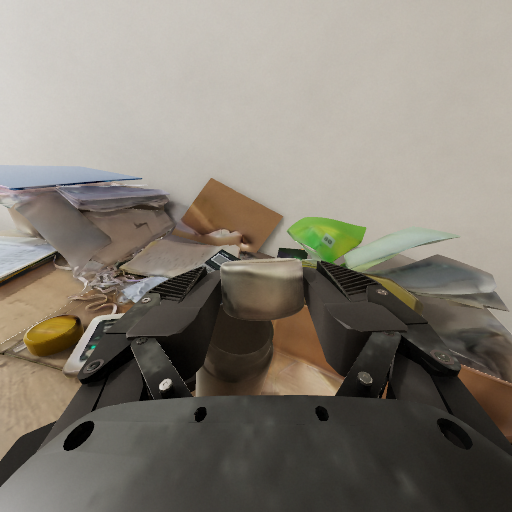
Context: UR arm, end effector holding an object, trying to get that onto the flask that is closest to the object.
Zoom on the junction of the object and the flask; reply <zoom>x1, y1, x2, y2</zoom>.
<zoom>170, 220, 360, 410</zoom>
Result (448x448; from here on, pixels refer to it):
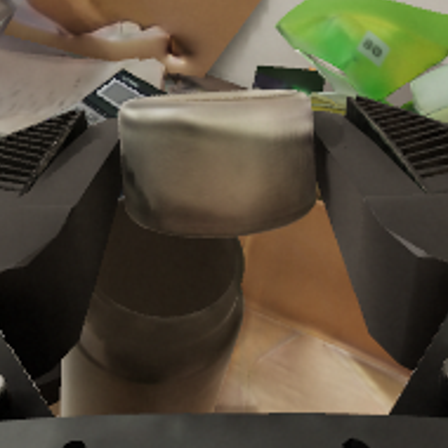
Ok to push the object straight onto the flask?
No. Swing the object's back end 14 degrees to the right and 24 degrees toward the viewer, pivoting on its leading end. Shift the object 15.5 mm to the left and 10.3 mm toward the viewer. Then push it straight on.
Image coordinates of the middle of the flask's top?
[163, 249]
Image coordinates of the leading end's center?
[220, 202]
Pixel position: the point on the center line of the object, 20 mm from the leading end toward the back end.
[217, 142]
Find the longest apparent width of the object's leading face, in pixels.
189
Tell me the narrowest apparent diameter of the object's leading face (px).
60
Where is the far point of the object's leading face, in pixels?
[228, 179]
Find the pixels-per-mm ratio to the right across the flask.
3.1
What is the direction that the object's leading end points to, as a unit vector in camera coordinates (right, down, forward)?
[0.05, 1.00, 0.02]
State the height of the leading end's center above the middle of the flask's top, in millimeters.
14.7
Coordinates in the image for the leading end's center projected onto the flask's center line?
[168, 215]
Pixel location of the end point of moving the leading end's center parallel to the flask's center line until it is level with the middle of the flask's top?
[213, 235]
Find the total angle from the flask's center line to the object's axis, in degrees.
28
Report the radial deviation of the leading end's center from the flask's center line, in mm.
18.6
